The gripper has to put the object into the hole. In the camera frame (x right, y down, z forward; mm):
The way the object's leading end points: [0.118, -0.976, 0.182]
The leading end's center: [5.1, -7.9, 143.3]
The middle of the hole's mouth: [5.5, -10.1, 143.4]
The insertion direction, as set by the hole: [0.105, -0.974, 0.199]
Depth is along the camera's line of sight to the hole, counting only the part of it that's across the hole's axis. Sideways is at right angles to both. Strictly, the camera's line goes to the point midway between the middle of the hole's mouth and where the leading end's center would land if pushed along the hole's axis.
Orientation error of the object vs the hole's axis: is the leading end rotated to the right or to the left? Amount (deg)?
1 degree right
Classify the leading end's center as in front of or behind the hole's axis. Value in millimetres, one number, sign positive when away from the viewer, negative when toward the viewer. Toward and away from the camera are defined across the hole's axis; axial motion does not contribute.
0.3
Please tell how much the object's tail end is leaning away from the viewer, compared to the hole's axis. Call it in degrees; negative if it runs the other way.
1
